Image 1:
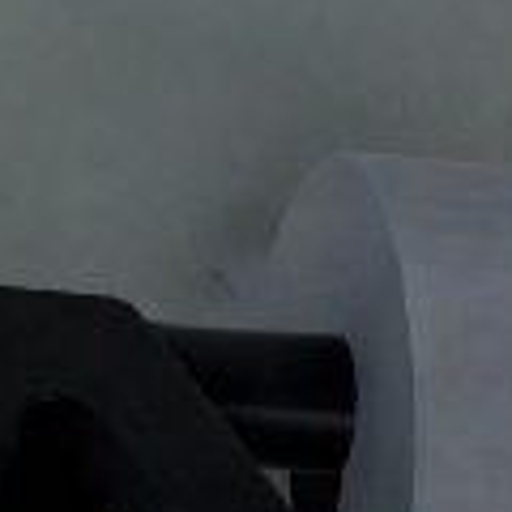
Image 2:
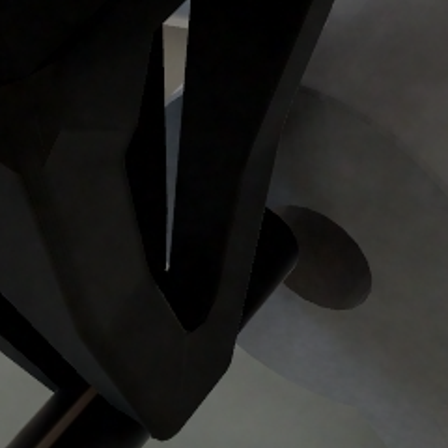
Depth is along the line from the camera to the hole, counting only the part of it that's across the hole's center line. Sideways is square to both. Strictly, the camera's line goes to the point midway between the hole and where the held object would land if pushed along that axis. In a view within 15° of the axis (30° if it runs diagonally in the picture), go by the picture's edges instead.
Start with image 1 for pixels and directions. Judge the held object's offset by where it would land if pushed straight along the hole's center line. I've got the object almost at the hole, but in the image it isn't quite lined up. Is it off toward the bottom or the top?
top

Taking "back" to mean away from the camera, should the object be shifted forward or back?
back
